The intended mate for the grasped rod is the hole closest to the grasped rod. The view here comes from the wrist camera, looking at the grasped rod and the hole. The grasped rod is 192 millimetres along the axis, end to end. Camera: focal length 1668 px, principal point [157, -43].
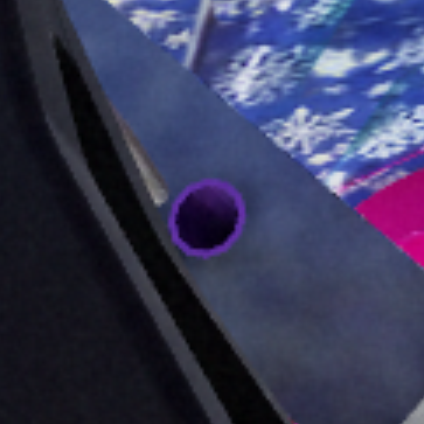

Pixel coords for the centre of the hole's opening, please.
[206, 217]
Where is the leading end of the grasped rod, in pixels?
[160, 196]
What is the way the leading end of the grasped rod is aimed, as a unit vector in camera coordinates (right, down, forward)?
[0.31, 0.49, 0.81]
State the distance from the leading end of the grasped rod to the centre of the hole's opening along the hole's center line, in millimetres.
8.3
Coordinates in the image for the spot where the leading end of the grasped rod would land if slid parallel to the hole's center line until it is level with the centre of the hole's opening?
[185, 218]
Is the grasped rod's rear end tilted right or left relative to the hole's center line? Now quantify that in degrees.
Can't tell exactly from this view: probably between 3° left and 46° right. I'd look again from closer, or from another side.
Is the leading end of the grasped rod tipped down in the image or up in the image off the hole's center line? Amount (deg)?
Hard to tell from this view: probably between 32° up and 17° down. I'd look again from closer, or from another side.
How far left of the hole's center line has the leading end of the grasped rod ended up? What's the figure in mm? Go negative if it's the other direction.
2.8
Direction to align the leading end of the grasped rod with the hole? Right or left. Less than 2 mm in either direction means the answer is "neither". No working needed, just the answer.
right
